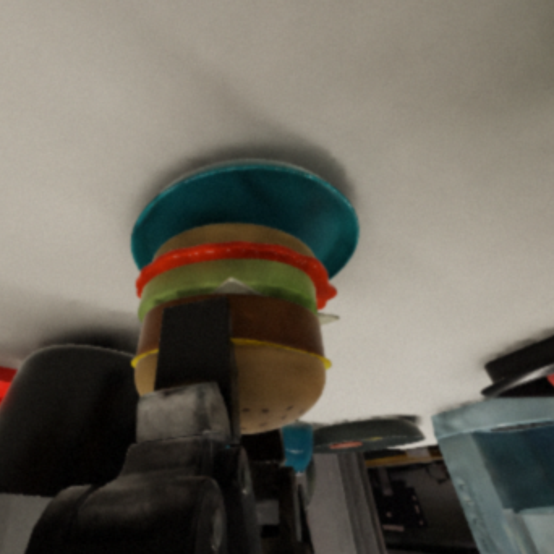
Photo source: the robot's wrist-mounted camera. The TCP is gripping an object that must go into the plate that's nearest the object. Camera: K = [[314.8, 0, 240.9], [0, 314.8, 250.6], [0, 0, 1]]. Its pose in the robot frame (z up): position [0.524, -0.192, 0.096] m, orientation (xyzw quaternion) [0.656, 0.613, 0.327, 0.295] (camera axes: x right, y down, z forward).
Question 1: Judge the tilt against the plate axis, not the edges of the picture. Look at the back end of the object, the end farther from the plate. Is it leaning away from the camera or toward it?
Away
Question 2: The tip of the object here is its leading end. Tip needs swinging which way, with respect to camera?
Away from the camera.
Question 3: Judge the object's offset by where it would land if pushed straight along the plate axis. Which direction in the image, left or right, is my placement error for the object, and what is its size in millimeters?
Left, 5 mm
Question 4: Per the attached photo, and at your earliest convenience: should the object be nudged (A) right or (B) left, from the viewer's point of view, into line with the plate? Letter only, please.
A
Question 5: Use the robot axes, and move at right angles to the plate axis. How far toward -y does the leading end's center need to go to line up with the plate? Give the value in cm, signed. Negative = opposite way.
-0.5
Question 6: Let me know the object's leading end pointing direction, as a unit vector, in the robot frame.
[-0.08, 0.09, -0.99]
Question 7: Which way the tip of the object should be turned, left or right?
It should be turned to the left.
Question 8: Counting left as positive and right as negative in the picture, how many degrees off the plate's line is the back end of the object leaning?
5°
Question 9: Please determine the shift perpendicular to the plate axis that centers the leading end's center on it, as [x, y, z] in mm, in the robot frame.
[-1.1, 4.6, 0.0]
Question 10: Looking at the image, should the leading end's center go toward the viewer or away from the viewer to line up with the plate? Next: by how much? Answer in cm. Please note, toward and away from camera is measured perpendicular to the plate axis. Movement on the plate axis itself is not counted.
Toward, 0.1 cm
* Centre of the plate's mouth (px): (246, 257)
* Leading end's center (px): (237, 269)
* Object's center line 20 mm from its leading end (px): (235, 311)
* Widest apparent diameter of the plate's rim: 222 px
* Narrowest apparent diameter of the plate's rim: 136 px
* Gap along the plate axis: 0.5 cm
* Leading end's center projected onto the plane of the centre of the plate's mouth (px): (236, 259)
